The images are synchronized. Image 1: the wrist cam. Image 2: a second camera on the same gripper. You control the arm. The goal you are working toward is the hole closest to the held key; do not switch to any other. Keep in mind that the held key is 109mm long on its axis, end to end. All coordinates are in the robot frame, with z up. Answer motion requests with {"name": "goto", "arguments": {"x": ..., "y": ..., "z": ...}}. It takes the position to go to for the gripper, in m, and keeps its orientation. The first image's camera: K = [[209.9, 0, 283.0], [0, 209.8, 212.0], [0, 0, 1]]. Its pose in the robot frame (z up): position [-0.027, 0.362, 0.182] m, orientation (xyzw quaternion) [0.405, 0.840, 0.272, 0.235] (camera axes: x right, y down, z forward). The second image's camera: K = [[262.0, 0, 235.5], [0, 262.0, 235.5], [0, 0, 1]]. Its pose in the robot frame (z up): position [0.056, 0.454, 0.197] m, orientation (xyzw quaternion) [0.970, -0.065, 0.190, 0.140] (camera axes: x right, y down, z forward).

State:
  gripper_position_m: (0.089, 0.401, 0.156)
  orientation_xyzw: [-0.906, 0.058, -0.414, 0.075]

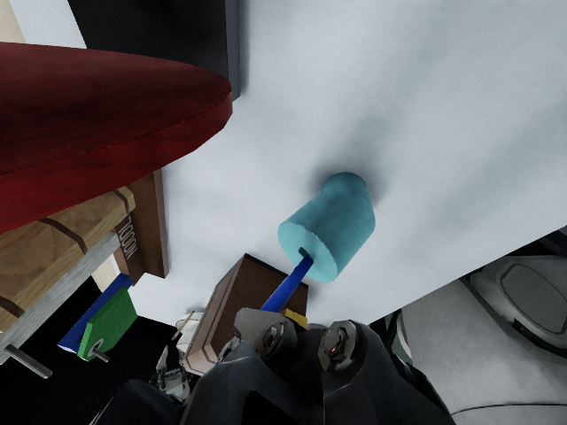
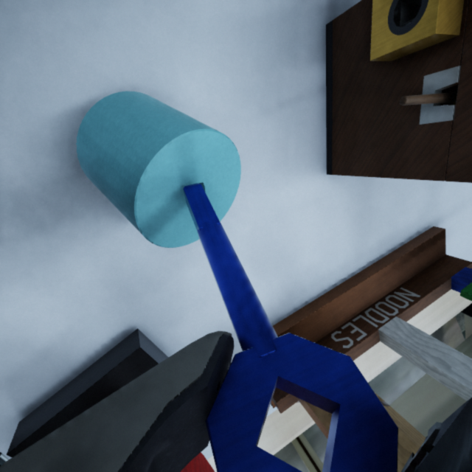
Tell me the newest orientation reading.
[-0.906, 0.058, -0.414, 0.075]
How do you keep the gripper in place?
{"name": "goto", "arguments": {"x": 0.089, "y": 0.401, "z": 0.156}}
